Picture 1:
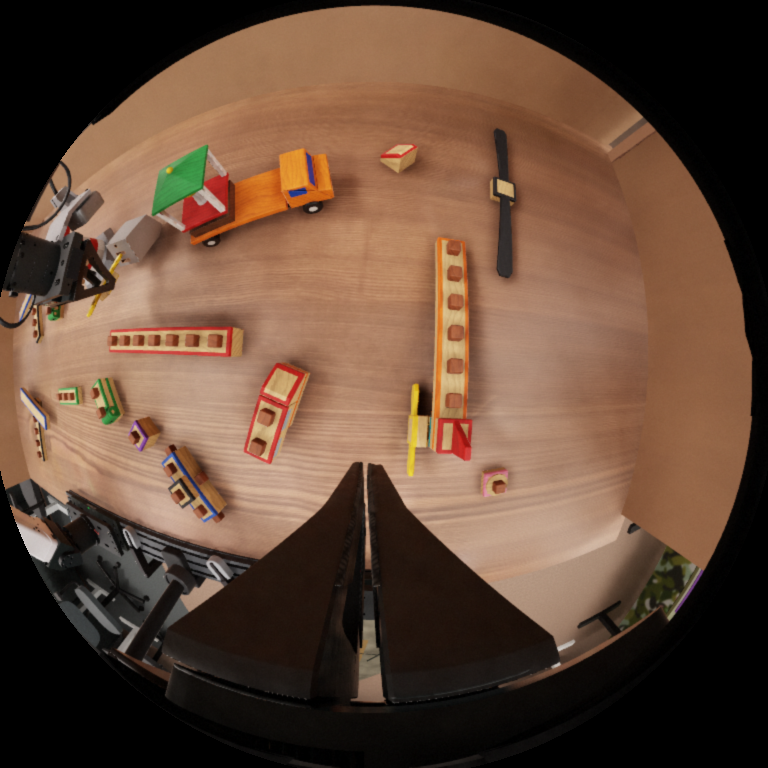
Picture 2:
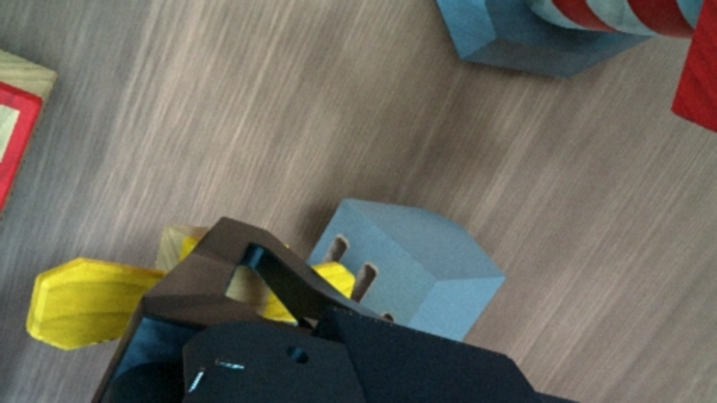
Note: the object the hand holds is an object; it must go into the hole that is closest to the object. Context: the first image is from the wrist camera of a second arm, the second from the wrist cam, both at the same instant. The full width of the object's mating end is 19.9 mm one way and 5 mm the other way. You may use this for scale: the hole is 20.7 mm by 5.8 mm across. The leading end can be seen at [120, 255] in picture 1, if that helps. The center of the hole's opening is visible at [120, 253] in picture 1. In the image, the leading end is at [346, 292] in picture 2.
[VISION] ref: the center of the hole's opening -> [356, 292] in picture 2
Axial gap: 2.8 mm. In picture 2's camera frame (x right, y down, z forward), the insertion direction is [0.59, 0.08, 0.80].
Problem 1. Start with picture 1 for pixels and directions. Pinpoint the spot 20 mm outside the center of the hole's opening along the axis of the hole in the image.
[113, 264]
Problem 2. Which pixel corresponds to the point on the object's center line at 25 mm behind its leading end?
[112, 269]
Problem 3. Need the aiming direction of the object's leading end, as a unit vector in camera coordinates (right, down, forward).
[0.02, -0.94, 0.34]
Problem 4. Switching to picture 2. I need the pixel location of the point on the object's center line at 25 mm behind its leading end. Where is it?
[290, 295]
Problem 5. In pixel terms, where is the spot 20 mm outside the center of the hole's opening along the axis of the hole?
[316, 295]
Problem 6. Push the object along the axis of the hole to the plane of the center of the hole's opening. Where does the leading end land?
[352, 292]
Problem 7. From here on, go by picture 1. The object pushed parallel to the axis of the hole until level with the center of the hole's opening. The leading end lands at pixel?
[121, 254]
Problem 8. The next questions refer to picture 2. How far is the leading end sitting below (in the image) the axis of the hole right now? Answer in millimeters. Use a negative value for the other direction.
-0.2
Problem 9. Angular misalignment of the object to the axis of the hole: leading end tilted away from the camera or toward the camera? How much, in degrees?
4° toward
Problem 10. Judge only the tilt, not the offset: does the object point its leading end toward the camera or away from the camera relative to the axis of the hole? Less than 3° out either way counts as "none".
Toward
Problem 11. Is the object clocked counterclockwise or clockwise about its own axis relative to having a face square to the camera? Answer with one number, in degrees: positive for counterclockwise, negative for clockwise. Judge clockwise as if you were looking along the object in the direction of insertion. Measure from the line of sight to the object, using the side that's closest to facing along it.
-23
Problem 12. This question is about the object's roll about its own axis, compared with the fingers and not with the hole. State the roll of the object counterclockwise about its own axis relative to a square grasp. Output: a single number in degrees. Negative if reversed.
+18
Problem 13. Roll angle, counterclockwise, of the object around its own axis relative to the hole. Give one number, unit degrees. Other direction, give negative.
+18
